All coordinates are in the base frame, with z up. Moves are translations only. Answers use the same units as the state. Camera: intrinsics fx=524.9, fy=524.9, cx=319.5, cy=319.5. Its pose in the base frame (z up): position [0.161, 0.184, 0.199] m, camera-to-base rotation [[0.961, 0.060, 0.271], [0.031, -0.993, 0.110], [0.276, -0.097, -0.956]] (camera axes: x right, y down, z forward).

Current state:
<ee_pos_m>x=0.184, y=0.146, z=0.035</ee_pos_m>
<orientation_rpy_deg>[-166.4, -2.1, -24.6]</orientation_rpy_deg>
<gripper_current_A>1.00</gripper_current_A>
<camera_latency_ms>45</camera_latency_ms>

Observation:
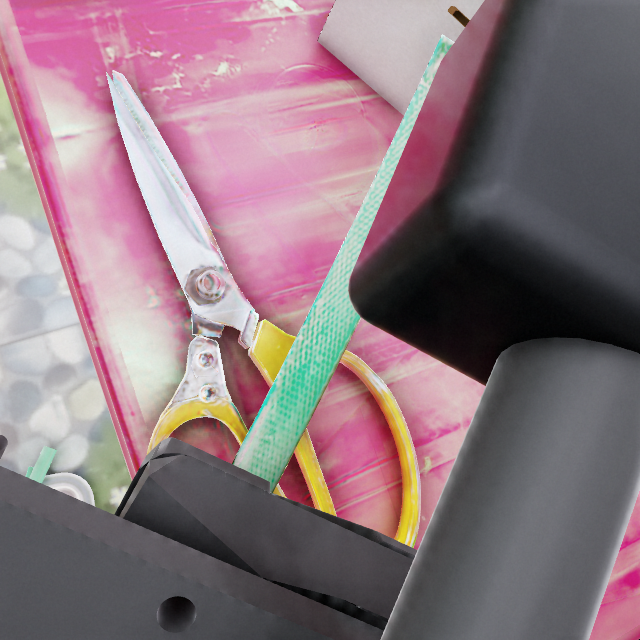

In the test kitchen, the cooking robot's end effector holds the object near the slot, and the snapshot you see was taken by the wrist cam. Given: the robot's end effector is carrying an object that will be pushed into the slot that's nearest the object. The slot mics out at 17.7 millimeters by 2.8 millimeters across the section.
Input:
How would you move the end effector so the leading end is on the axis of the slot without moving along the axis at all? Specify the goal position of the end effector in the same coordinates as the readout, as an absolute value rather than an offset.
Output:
x=0.184, y=0.146, z=0.035
